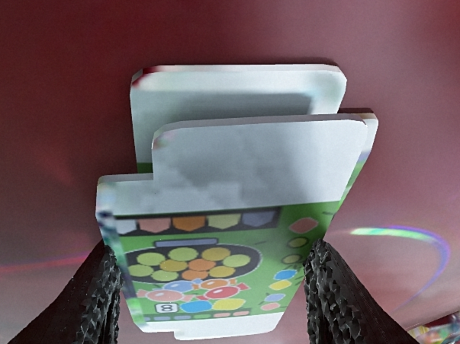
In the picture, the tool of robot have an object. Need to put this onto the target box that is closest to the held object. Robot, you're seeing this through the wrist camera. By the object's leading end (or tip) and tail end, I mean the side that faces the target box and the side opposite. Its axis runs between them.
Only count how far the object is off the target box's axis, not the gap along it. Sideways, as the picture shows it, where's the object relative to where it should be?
Too far left
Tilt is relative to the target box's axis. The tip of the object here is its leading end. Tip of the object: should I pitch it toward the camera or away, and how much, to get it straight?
Toward, 3°
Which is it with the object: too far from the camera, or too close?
Too far from the camera, 5.0 mm.
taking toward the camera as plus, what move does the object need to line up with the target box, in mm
+5.0 mm
